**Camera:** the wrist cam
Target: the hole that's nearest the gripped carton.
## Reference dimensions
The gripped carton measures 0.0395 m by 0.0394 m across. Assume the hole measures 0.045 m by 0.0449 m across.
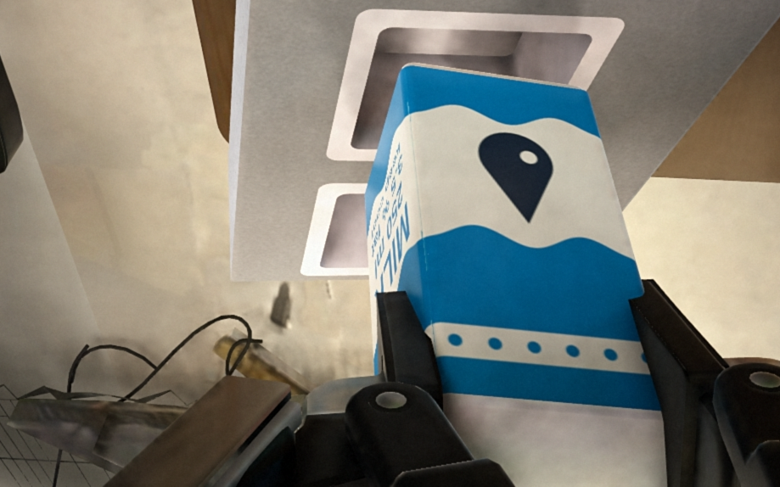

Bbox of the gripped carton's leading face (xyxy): [364, 57, 586, 208]
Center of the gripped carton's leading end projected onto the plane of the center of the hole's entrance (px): (462, 95)
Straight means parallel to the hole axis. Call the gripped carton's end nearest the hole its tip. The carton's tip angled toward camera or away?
away
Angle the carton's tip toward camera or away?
toward
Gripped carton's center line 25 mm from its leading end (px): (483, 227)
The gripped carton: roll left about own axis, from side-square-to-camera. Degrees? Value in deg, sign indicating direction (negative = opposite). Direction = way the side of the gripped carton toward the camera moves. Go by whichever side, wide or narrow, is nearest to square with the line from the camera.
-22
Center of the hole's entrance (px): (463, 96)
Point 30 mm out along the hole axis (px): (483, 216)
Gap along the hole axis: 11 mm
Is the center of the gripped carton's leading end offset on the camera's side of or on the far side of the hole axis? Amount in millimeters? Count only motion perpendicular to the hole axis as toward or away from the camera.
0 mm
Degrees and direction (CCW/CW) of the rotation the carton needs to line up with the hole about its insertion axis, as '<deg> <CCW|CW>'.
3 CCW
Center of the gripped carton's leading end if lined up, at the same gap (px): (470, 139)
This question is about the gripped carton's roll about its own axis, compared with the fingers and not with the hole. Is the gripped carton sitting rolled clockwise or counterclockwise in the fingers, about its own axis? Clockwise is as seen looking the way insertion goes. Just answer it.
Clockwise
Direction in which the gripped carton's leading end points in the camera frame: [-0.04, -0.75, 0.66]
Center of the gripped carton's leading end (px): (469, 139)
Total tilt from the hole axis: 14 degrees
